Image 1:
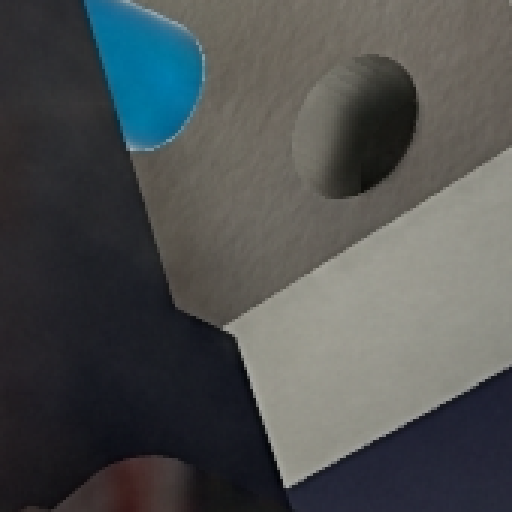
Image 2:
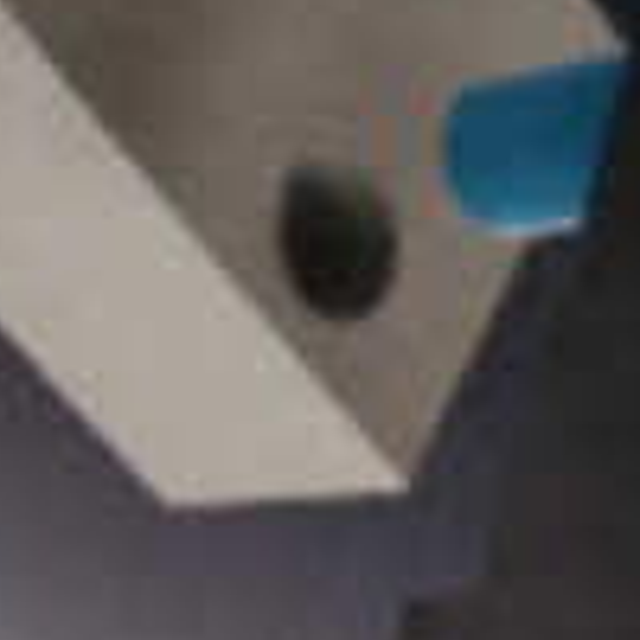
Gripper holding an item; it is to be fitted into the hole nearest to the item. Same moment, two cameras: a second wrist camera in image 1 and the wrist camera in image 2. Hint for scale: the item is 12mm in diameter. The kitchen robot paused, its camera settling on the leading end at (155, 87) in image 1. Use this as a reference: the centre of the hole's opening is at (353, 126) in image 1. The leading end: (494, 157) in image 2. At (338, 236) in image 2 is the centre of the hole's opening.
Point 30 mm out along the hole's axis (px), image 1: (128, 3)
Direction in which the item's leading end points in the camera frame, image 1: [0.79, 0.31, 0.53]
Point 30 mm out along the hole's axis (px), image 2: (632, 181)
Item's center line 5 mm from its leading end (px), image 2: (544, 148)
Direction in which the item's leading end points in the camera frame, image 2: [-0.78, 0.14, 0.61]
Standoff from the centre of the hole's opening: 21 mm
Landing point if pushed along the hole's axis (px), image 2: (293, 198)
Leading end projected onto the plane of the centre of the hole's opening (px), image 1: (310, 167)

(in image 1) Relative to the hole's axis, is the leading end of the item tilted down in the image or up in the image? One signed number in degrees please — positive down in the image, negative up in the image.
-3.6

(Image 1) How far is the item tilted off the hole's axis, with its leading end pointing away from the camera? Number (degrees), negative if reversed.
2.6

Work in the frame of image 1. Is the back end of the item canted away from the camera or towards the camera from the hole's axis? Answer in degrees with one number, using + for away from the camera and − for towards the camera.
-2.6

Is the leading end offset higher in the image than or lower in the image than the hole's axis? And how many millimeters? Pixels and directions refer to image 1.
5 mm lower

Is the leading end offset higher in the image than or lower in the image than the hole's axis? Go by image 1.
Lower

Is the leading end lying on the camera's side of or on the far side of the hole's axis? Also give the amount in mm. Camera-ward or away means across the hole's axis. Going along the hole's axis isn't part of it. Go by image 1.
2 mm to the far side

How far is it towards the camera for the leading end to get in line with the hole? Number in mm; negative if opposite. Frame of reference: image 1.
2
